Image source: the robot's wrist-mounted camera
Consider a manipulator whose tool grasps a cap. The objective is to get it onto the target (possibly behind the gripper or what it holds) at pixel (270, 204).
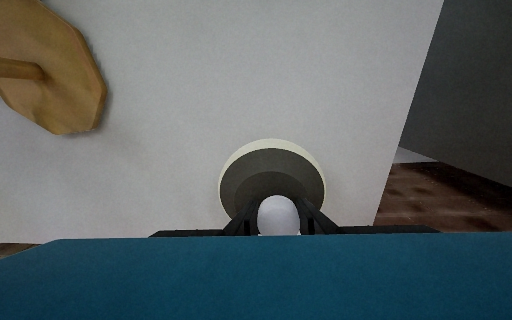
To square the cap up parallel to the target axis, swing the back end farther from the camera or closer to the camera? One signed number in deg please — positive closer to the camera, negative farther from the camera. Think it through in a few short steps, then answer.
Leading end at (277, 212)
10 mm back along its center line: (278, 220)
If it were straight, that would be at (278, 222)
The difference has a component of 2.1 px closer to the camera
At about 1.03 px/mm, that's 2.1 / 1.03 = 2.0 mm
Its back end leans asin(2.0 / 10) = 12° that way, so its leading end points farther from the camera
Answer: -12

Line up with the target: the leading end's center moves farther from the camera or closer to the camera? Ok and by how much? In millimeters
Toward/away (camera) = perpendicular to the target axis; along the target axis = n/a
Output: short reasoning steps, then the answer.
Leading end at (277, 212), target at (270, 204)
Gap along the axis ≈ 16.5 mm
Pushed straight on, it lands at (276, 200)
Its miss has a component of 4.4 px closer to the camera
Scale that way ≈ 0.88 px/mm
Offset = 4.4 / 0.88 = 5.0 mm
Answer: 5.0 mm farther

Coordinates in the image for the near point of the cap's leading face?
(276, 194)

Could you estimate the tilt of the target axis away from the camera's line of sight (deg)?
39

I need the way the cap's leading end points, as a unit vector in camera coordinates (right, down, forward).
[0.10, -0.18, 0.98]

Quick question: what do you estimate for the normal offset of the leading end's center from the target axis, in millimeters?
7.3

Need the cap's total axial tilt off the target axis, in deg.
12
